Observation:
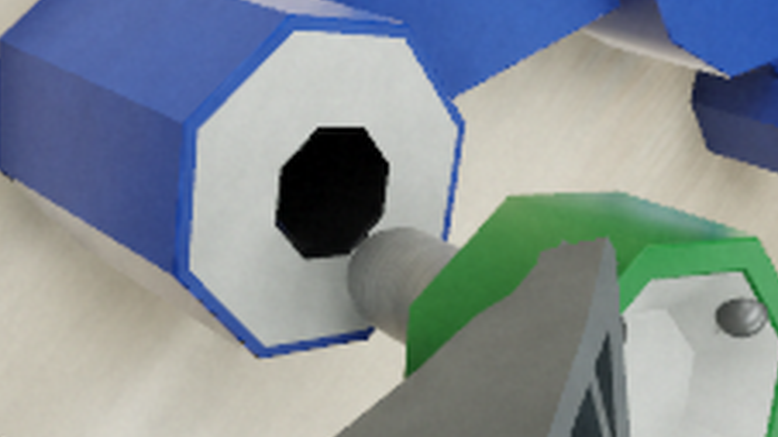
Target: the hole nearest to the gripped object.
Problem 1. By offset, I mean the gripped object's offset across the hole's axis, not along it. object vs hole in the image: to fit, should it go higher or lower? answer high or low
high

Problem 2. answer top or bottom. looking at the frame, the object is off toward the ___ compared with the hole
bottom

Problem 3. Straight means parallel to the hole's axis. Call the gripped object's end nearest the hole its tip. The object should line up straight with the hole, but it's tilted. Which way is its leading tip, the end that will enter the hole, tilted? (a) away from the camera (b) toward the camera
a

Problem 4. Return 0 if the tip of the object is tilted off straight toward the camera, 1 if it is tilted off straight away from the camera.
1

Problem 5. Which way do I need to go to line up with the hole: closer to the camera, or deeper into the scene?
Closer to the camera.

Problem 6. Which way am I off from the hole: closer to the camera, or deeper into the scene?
Deeper into the scene.
